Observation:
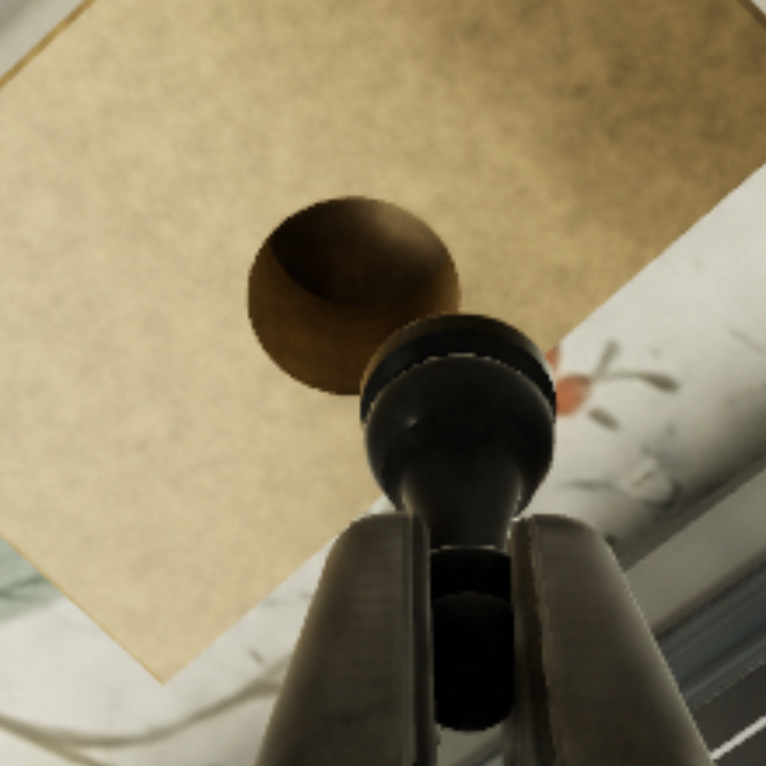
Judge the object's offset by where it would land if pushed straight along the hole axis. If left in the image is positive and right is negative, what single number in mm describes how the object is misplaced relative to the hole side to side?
-7.4 mm
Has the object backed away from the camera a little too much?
No
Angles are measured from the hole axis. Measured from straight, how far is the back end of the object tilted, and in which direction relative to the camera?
10°, away from the camera
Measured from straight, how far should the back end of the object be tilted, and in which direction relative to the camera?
10°, toward the camera
